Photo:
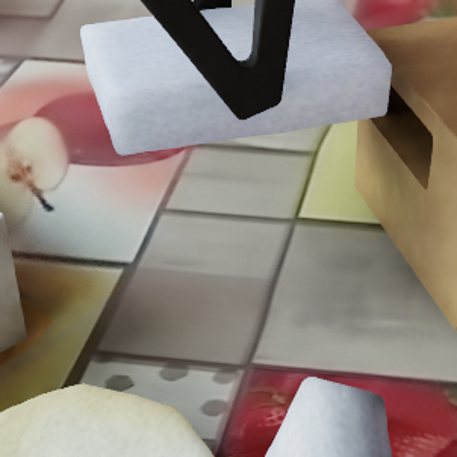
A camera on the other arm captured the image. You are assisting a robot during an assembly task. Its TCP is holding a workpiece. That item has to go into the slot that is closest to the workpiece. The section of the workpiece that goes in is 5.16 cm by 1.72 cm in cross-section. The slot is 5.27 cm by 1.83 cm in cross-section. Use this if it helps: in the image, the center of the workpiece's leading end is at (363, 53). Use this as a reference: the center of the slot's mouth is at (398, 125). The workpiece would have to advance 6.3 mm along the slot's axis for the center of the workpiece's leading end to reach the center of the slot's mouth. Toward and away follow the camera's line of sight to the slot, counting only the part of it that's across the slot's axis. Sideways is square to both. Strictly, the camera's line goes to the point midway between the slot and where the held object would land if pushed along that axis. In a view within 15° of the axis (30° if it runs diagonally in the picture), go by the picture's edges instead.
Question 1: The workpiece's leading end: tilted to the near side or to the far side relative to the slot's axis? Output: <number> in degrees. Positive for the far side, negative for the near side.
0

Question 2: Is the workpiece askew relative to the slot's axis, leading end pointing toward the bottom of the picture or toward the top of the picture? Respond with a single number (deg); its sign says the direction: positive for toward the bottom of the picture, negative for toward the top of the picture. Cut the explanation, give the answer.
1

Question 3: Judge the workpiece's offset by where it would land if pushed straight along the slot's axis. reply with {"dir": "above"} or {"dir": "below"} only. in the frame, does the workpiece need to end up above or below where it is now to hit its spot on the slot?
{"dir": "below"}

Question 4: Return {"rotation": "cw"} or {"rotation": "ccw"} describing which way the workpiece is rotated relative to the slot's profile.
{"rotation": "cw"}
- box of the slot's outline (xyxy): [368, 62, 434, 192]
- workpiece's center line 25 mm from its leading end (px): (292, 62)
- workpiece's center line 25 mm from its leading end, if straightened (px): (292, 64)
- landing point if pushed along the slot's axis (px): (380, 50)
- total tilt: 1°
